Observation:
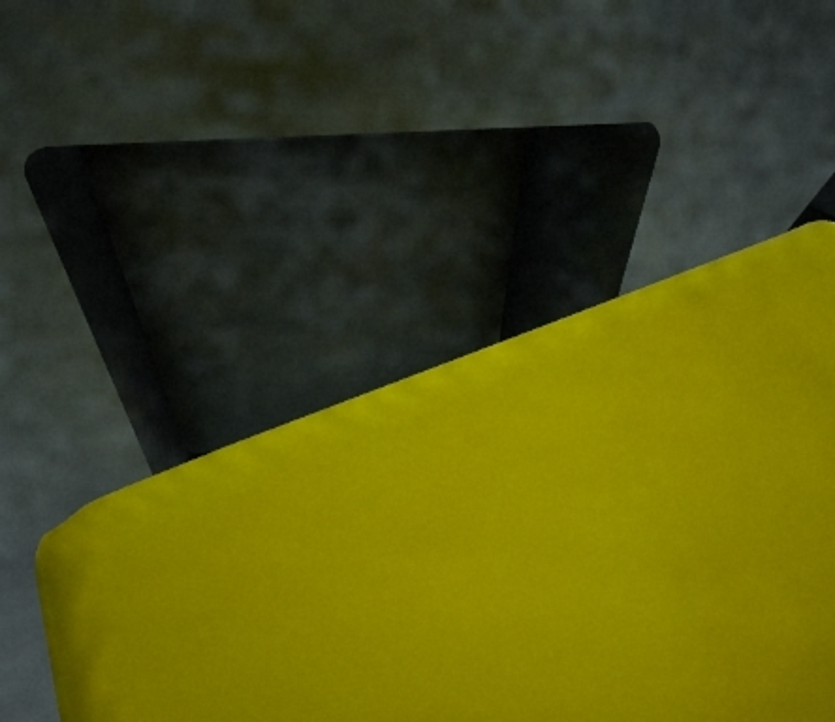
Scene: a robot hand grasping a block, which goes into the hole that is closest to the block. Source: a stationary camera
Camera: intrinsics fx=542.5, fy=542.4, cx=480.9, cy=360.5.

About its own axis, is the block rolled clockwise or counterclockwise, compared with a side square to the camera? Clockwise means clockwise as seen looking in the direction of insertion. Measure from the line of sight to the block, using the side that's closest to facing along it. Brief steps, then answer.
Across its leading end, its midline runs from [179, 652] to [666, 390]
Square to the camera, that would run from [234, 660] to [704, 337]
So it's rolled about 24° clockwise
Answer: clockwise
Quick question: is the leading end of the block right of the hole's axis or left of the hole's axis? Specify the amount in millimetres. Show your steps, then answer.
Leading end at [484, 488], hole at [417, 383]
Gap along the axis ≈ 15.1 mm
Pushed straight in, it lands at [419, 384]
Its miss has a component of 1.1 px right
Scale that way ≈ 9.48 px/mm
Offset = 1.1 / 9.48 = 0.1 mm
Answer: 0.1 mm right
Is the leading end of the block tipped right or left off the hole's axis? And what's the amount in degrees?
1° left
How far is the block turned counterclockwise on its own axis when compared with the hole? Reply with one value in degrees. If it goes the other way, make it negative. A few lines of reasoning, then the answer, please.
Across its leading end, its midline runs from [179, 652] to [666, 390]
Matched to the hole, that would run from [178, 651] to [665, 391]
So it's rolled about 1° counterclockwise
Answer: +1
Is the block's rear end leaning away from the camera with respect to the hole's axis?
yes
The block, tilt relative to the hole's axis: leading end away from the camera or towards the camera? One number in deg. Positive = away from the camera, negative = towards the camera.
-18
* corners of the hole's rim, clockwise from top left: [13, 148], [668, 119], [569, 471], [206, 604]
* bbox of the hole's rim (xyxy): [13, 119, 668, 604]
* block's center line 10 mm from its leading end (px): [552, 592]
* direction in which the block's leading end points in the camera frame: [-0.54, -0.73, 0.42]
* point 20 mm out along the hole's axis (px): [509, 532]
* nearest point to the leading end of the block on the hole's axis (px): [482, 487]
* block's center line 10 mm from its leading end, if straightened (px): [545, 586]
